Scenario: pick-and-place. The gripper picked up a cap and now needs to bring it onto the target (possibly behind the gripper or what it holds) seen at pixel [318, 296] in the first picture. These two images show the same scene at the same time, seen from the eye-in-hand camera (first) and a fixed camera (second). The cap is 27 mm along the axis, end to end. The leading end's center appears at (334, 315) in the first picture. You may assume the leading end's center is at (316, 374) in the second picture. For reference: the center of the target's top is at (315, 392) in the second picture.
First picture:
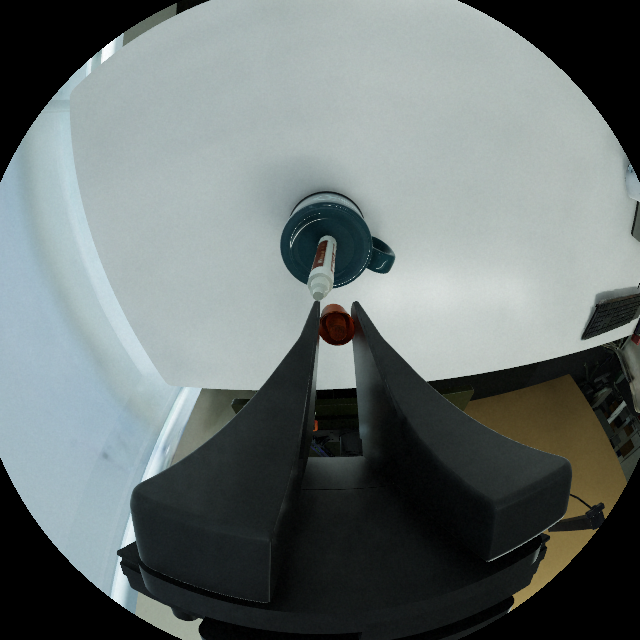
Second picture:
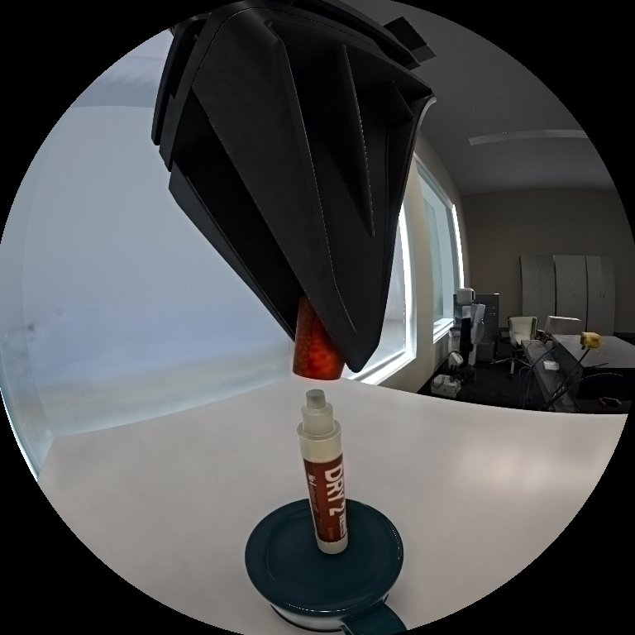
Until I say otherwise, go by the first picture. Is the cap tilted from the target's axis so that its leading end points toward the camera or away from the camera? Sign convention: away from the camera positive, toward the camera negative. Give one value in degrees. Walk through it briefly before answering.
If it were straight, the cap would be seen about 34° from end-on
It's seen about 19° from end-on
Its back end leans 34 - 19 = 15° toward the camera, so its leading end points away from the camera
So: 15

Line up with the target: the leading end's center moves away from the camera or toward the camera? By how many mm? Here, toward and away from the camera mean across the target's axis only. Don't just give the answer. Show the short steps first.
The first picture: leading end at (334, 315), target at (318, 296)
The second picture: leading end at (316, 374), target at (315, 392)
Let g be the gap along the axis, d the offset away from the first picture's camera, and s the offset to the right in the first picture
s ≈ 9.6 mm
In the first picture it looks 10.5 mm out along the axis: 0.49 g + 0.87 d - 0.06 s = 10.5
In the second picture it looks 5.2 mm out along the axis: 0.91 g - 0.25 d - 0.33 s = 5.2
Solving: g = 11.0 mm, d = 6.5 mm
So: Toward, 6.5 mm
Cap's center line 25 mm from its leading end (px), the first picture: (334, 332)
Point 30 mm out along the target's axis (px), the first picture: (316, 325)
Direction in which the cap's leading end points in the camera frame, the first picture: [0.04, -0.34, 0.94]
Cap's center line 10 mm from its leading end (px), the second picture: (321, 341)
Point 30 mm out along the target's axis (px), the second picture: (309, 308)
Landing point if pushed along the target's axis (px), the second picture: (318, 407)
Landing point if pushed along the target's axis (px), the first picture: (333, 305)

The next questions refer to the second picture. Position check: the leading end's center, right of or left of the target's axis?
Right

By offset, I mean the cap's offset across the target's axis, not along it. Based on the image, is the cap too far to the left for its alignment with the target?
No

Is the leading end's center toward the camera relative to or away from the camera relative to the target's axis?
Toward
